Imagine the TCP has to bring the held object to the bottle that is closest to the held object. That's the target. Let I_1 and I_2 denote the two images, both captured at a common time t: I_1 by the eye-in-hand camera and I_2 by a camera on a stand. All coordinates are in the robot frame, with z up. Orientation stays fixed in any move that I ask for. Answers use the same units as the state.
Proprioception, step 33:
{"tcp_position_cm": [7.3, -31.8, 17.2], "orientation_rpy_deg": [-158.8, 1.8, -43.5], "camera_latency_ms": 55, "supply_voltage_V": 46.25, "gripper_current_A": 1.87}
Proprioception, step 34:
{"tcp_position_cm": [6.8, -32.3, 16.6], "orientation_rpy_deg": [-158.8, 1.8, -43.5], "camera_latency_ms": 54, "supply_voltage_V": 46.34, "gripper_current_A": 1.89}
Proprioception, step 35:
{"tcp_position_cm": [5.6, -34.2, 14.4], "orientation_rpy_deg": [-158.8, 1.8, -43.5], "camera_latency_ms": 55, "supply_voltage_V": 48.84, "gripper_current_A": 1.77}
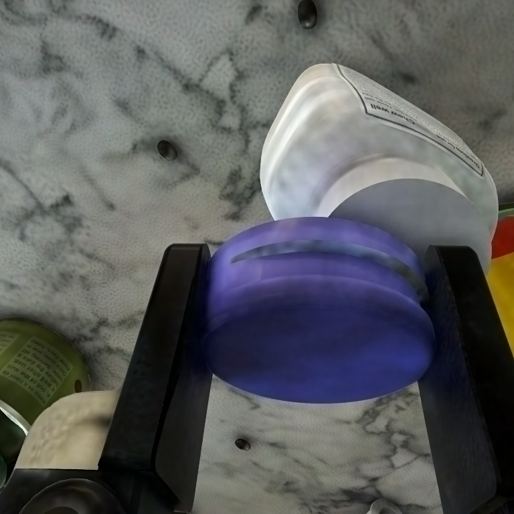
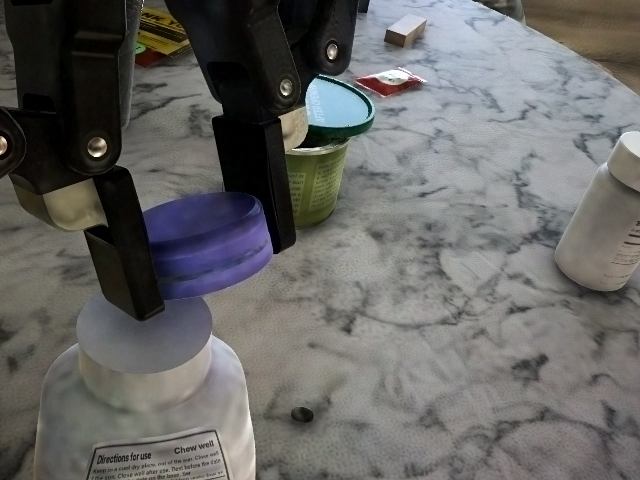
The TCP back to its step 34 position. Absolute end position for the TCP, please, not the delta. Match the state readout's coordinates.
[6.8, -32.3, 16.6]
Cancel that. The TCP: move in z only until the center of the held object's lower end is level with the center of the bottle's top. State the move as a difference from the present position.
[0.0, 0.0, -1.2]
